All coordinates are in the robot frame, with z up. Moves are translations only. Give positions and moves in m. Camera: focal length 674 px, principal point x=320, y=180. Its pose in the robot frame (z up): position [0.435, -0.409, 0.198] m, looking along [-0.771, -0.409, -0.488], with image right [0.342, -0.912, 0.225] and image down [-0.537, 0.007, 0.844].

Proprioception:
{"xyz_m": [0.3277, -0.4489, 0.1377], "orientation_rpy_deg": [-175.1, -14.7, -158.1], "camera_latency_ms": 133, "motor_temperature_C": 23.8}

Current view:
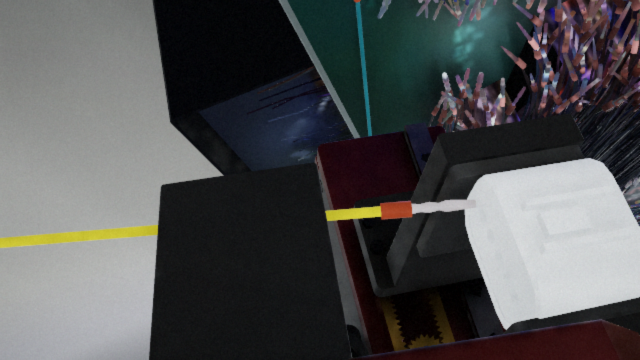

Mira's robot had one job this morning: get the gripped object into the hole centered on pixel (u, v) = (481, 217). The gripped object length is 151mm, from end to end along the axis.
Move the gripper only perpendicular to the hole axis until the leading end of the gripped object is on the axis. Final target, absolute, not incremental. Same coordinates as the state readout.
[0.3250, -0.4496, 0.1395]

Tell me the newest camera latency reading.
133 ms
